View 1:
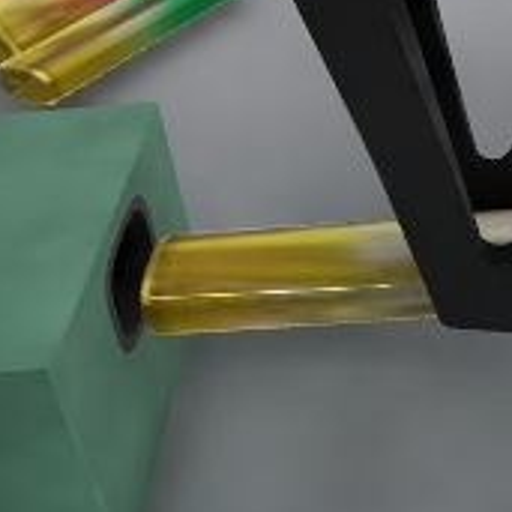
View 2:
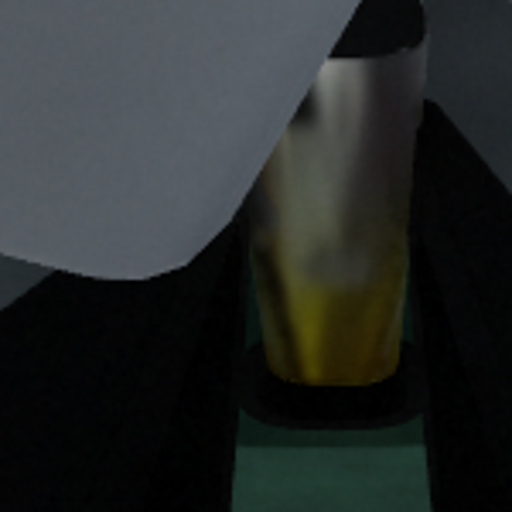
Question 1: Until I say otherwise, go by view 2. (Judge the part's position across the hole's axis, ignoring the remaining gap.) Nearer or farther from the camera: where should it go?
nearer
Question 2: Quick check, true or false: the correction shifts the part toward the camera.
True
